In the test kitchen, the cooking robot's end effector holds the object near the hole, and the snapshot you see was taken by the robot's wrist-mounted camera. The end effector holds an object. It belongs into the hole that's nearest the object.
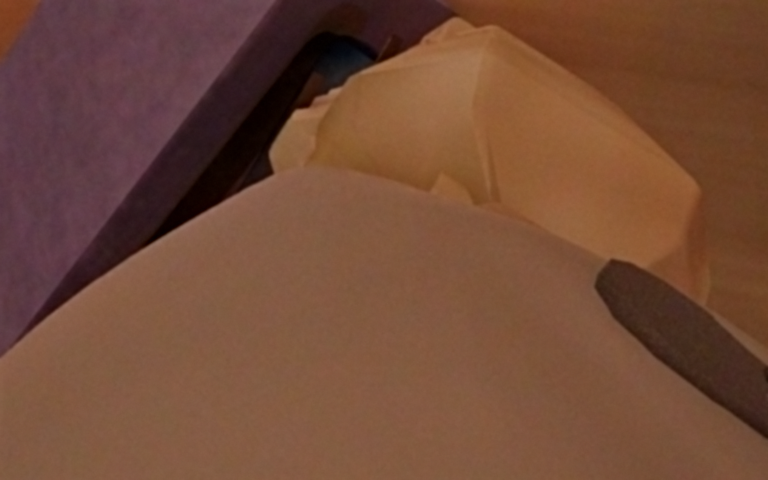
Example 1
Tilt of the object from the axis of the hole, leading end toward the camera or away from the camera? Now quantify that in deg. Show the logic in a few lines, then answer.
If it were straight, the object would be seen about 74° from end-on
It's seen about 70° from end-on
Its back end leans 74 - 70 = 4° toward the camera, so its leading end points away from the camera
Answer: Away, 4°
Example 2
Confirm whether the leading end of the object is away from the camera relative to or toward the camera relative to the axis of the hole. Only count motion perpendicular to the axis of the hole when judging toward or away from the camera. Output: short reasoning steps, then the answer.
Leading end at x=254, y=177, hole at x=226, y=169
Gap along the axis ≈ 8.5 mm
Pushed straight in, it lands at x=230, y=152
Its miss has a component of 10.1 px toward the camera
Scale that way ≈ 1.31 px/mm
Offset = 10.1 / 1.31 = 7.7 mm
Answer: Toward
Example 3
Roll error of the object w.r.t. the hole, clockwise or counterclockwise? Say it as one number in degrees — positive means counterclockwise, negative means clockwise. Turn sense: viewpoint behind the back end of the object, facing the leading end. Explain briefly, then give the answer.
Across its leading end, its midline runs from x=177, y=305 to x=341, y=34
Matched to the hole, that would run from x=178, y=304 to x=340, y=33
So it's rolled about 1° clockwise
Answer: -1
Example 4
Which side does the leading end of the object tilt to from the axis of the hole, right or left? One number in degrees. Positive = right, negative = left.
-7
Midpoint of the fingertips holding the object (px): x=357, y=248
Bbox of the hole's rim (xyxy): [102, 28, 352, 298]
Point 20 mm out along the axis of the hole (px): x=283, y=226
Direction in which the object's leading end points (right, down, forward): [-0.79, -0.59, 0.18]
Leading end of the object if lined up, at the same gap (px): x=250, y=193
